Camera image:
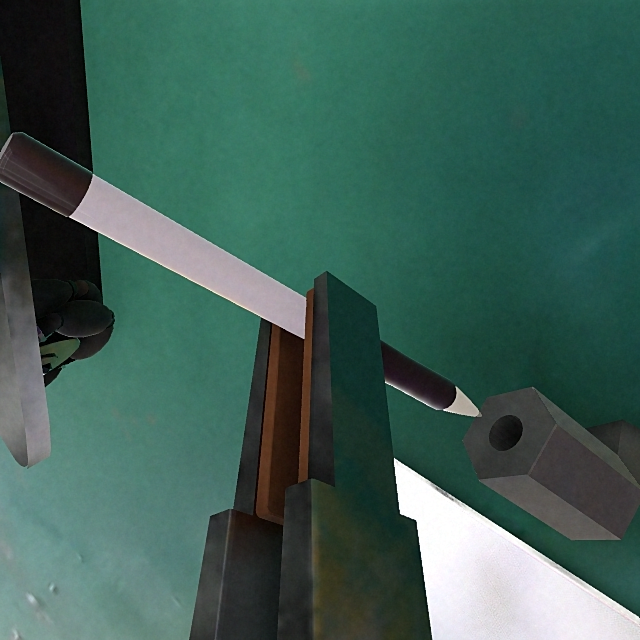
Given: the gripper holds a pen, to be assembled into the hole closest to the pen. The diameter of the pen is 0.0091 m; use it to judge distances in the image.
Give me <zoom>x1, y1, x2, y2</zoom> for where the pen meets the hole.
<zoom>380, 330, 520, 470</zoom>
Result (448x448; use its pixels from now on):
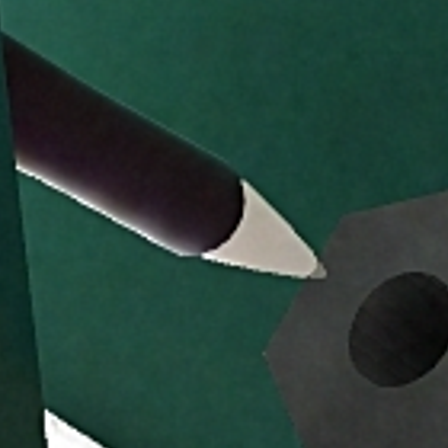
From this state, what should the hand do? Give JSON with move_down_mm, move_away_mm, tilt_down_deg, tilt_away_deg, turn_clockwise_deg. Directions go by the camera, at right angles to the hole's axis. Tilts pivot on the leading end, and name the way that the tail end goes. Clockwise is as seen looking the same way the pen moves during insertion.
{"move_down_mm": -0.1, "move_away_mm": 0.2, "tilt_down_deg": -4, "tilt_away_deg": 13, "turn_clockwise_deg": 0}
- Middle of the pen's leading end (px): [323, 274]
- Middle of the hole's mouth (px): [401, 328]
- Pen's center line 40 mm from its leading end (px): [65, 132]
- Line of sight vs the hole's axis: 44 degrees
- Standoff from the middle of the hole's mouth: 12 mm
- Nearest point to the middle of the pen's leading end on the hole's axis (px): [323, 272]
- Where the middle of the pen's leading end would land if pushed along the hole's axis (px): [401, 330]
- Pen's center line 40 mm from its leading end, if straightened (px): [29, 62]
